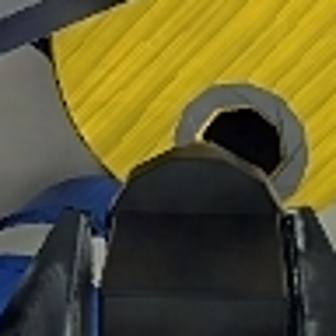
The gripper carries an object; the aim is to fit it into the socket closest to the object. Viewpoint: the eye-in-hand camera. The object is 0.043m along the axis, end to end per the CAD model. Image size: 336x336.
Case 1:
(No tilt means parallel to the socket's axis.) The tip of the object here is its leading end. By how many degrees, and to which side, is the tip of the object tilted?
14° to the left

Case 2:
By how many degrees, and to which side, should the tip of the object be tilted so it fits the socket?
14° to the right

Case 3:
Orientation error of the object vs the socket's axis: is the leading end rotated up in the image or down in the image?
up

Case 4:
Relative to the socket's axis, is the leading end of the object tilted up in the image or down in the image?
up

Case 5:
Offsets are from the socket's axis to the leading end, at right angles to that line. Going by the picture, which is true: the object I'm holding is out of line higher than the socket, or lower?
higher

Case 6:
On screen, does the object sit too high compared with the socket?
Yes

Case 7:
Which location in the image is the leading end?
(199, 172)

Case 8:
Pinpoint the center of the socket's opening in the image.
(240, 149)

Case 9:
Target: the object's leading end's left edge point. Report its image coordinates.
(162, 172)

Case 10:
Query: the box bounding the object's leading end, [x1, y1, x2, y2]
[162, 137, 236, 206]

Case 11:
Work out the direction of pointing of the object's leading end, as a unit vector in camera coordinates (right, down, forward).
[0.01, -0.33, 0.94]

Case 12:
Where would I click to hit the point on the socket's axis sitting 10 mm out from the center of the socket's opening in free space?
(225, 168)

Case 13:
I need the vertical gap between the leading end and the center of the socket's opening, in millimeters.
24 mm

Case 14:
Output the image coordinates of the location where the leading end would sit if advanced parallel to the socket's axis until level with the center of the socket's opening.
(238, 124)
